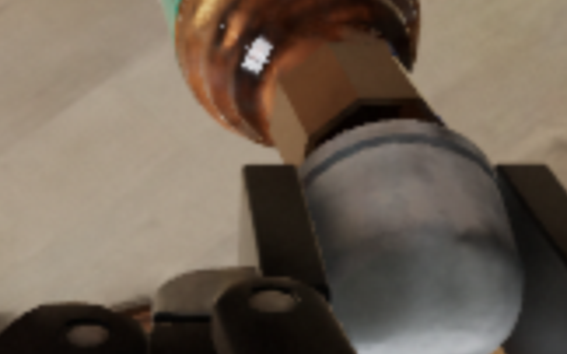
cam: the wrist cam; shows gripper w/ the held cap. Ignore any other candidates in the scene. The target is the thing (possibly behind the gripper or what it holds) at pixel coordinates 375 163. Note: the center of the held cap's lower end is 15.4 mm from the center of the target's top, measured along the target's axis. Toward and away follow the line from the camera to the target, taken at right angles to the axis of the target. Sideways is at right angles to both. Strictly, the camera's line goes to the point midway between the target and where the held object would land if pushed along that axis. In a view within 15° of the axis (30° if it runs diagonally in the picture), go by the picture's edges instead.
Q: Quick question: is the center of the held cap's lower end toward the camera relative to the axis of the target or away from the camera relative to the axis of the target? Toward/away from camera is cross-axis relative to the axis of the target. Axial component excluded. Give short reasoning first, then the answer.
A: Leading end at (389, 208), target at (375, 163)
Gap along the axis ≈ 15.4 mm
Pushed straight on, it lands at (354, 147)
Its miss has a component of 24.4 px toward the camera
Scale that way ≈ 5.35 px/mm
Offset = 24.4 / 5.35 = 4.6 mm
=> toward
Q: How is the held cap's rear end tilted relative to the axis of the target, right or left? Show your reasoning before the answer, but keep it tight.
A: Leading end at (389, 208)
20 mm back along its center line: (414, 310)
If it were straight, that would be at (443, 302)
The difference has a component of 28.6 px left
At about 8.21 px/mm, that's 28.6 / 8.21 = 3.5 mm
Its rear end leans asin(3.5 / 20) = 10° that way, so its leading end points right
=> left
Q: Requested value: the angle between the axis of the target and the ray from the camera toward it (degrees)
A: 39°
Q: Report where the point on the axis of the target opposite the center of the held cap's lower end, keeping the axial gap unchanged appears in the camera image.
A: (411, 224)
